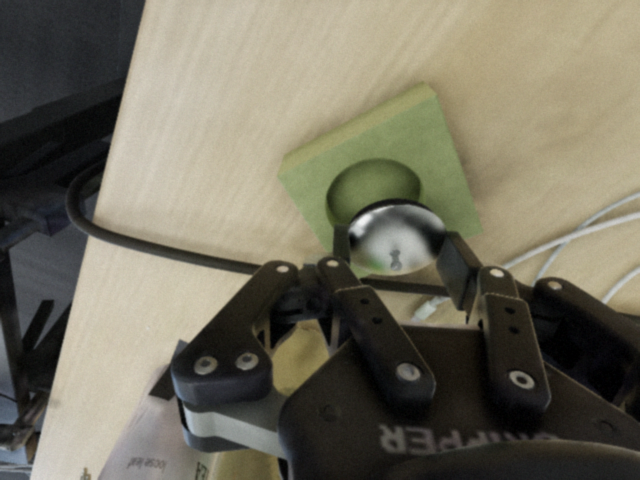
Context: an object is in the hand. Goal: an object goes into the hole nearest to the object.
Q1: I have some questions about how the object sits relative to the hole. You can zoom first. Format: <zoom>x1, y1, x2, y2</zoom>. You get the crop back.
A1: <zoom>310, 70, 560, 320</zoom>
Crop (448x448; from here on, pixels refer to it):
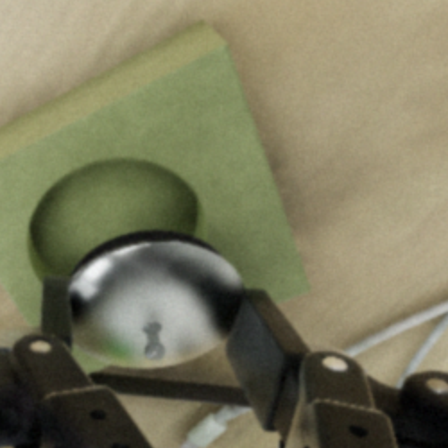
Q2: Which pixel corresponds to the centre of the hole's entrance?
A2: x=115, y=243
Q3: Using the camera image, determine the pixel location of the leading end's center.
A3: x=147, y=291
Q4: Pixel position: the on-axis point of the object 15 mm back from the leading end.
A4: x=152, y=331
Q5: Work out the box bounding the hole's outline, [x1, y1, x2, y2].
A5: [27, 158, 207, 315]
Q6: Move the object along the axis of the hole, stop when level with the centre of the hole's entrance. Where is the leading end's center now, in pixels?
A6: x=139, y=255
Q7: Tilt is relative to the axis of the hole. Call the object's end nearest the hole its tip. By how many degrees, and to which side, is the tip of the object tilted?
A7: 3° to the right
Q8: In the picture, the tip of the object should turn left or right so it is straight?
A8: left
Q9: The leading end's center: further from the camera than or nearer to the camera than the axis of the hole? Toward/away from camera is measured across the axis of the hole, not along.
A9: further
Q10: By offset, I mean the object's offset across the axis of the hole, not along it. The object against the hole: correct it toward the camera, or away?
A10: toward the camera
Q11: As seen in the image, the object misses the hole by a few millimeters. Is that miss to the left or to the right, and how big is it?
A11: To the right, 6.2 mm
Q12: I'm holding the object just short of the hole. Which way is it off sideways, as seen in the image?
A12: Right.
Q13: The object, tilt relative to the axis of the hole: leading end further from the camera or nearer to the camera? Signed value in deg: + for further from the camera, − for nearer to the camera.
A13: -11
